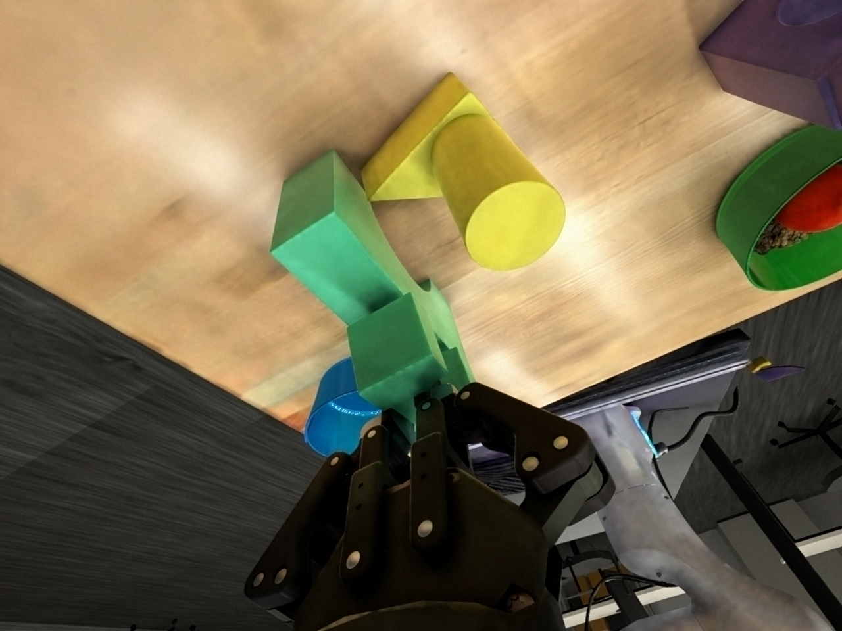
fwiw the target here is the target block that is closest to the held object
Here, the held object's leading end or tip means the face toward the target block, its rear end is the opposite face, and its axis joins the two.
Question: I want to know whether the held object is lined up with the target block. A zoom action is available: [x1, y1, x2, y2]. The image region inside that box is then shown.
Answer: [260, 120, 620, 480]
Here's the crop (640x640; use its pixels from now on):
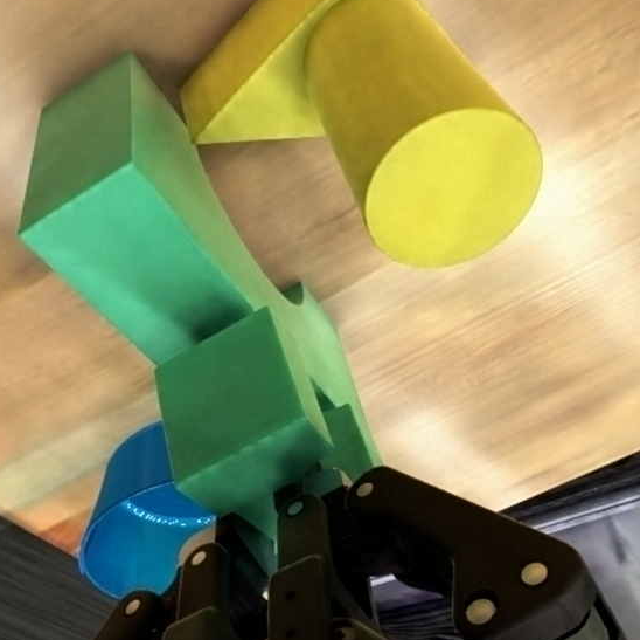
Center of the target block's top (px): x=234, y=370
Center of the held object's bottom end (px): x=271, y=401
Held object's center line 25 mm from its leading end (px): x=291, y=468
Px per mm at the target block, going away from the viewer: 2.2
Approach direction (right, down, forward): [-0.16, -0.68, 0.72]
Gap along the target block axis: 14 mm
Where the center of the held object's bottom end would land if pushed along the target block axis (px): x=264, y=370
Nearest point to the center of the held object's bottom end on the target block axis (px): x=239, y=401
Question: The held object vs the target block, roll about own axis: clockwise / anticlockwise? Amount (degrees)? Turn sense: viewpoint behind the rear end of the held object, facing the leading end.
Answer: Clockwise, 1°
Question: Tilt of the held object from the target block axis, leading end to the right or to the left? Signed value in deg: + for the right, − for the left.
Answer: -4
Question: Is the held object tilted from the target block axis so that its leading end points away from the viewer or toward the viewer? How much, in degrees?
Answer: Toward, 5°
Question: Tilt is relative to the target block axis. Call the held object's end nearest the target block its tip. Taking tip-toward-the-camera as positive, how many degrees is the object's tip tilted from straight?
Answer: 5 degrees
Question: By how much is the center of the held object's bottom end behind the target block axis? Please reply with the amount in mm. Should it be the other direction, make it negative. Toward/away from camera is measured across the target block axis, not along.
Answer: +3
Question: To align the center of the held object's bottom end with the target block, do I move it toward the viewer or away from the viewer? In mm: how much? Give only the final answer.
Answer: Toward, 3 mm
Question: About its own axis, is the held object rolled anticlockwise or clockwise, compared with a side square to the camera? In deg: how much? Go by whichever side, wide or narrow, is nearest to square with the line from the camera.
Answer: Anticlockwise, 18°
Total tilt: 7°
